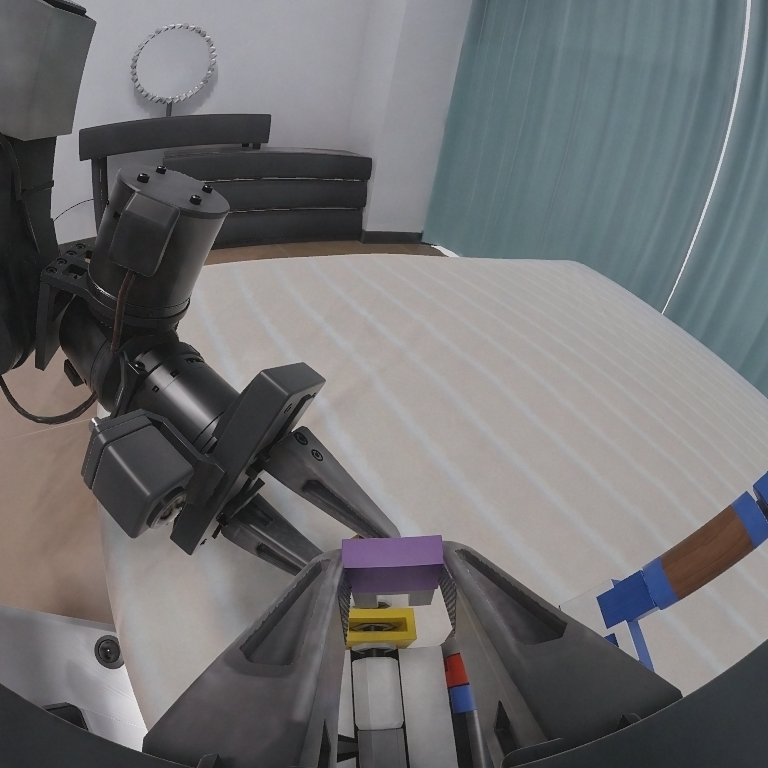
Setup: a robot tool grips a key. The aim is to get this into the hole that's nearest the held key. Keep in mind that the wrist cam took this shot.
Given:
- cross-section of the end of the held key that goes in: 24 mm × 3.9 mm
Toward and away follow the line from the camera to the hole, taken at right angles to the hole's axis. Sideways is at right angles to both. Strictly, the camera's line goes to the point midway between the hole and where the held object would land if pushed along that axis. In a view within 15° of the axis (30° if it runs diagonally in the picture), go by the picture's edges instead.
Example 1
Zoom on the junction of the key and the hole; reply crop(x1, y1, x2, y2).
crop(310, 480, 500, 670)
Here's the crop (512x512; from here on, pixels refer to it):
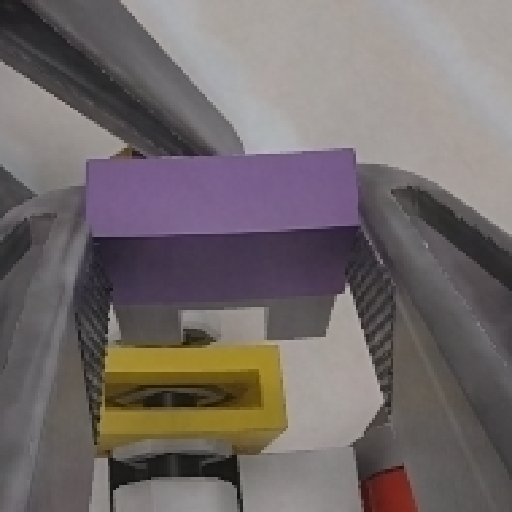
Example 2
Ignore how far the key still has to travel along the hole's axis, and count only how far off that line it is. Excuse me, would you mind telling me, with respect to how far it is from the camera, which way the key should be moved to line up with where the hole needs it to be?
Farther from the camera
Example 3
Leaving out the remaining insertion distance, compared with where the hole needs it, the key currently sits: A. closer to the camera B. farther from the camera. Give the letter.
A
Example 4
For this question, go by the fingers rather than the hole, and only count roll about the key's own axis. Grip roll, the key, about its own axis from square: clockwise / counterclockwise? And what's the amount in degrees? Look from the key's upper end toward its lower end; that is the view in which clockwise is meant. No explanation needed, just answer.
clockwise, 1.6 degrees
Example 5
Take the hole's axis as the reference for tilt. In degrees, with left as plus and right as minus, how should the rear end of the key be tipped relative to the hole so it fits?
-9.2°
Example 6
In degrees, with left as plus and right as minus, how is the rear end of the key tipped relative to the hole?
+9.2°
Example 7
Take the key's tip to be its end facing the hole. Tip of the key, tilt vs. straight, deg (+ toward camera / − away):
-6.7°
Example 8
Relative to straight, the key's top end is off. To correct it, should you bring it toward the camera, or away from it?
away
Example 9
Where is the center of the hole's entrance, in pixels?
(183, 391)
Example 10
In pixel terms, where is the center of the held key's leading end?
(224, 336)
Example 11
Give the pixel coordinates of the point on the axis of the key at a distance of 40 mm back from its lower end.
(222, 205)
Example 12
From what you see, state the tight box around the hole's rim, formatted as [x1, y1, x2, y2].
[103, 370, 263, 410]
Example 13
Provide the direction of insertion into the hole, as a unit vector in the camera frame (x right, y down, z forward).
[-0.17, 0.78, 0.60]
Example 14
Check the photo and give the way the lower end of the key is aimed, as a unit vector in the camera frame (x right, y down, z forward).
[0.02, 0.78, 0.63]
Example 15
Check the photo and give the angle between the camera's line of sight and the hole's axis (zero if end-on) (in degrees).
17.8 degrees
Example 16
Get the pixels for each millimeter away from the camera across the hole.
5.9
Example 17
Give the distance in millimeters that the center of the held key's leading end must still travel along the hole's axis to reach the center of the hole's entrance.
39 mm
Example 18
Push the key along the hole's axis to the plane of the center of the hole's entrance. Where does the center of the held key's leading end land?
(175, 409)
